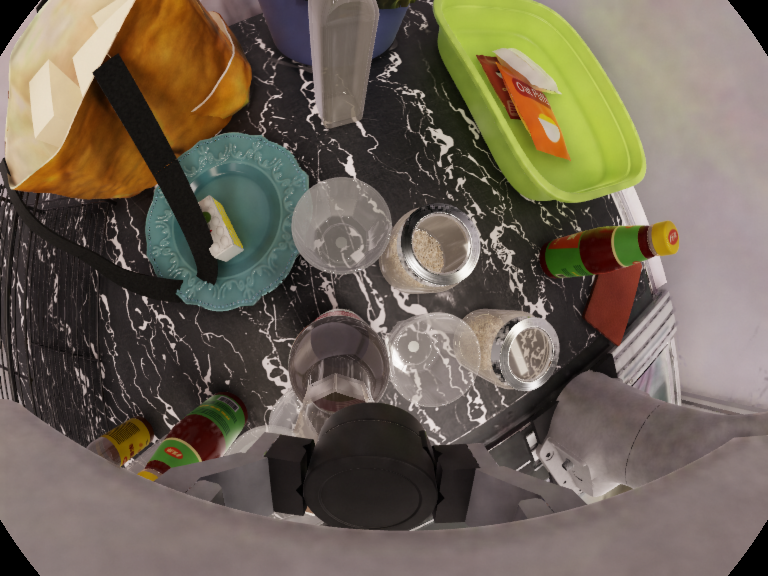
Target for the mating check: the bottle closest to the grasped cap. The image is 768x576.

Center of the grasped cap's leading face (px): x=373, y=445
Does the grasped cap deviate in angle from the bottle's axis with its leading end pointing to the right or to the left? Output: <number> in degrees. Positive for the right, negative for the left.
9
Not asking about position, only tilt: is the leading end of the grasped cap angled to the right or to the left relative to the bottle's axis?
Right
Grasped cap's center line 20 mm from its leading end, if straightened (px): x=381, y=480
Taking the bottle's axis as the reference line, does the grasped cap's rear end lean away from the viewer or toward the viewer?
Away
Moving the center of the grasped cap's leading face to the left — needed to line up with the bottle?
Yes
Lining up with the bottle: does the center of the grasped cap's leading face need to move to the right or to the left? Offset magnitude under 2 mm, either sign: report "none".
Left
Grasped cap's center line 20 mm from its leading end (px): x=370, y=493
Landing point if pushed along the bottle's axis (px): x=370, y=436
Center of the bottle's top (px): x=338, y=430
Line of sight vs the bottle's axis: 24°
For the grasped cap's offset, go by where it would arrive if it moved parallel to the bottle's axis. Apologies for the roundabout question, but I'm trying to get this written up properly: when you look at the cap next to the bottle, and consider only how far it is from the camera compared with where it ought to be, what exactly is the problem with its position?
It's too far from the camera
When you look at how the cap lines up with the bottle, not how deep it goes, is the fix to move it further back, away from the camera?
No
